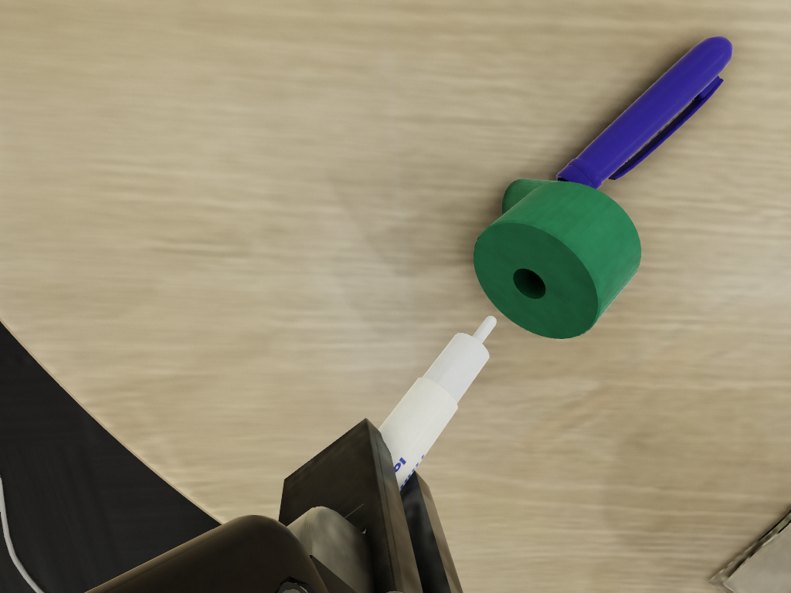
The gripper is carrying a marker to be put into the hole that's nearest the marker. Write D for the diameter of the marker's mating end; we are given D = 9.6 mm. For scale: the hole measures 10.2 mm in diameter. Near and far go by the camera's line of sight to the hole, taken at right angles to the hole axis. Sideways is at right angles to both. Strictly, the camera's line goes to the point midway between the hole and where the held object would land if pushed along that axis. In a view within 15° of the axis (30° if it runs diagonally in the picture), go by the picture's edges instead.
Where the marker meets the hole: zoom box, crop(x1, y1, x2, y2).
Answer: crop(350, 200, 590, 440)
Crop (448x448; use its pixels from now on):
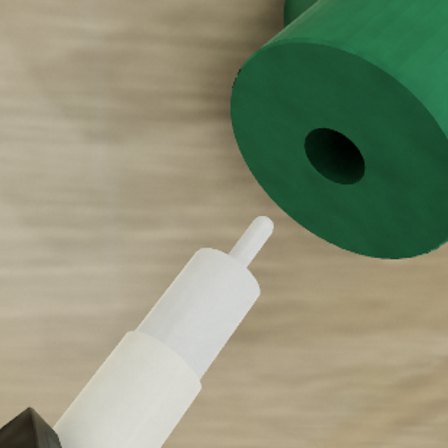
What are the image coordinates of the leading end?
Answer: (268, 219)
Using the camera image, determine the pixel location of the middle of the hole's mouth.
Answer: (333, 156)
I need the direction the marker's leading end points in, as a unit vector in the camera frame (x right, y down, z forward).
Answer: [0.61, -0.66, 0.43]
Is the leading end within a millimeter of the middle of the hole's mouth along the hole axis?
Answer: no
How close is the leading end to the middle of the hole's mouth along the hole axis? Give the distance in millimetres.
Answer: 18.9 mm
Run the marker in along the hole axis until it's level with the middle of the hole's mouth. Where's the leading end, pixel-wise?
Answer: (346, 142)
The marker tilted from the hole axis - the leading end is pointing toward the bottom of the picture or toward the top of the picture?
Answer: up
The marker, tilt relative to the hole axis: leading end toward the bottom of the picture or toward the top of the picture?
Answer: up
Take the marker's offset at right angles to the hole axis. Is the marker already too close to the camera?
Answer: Yes
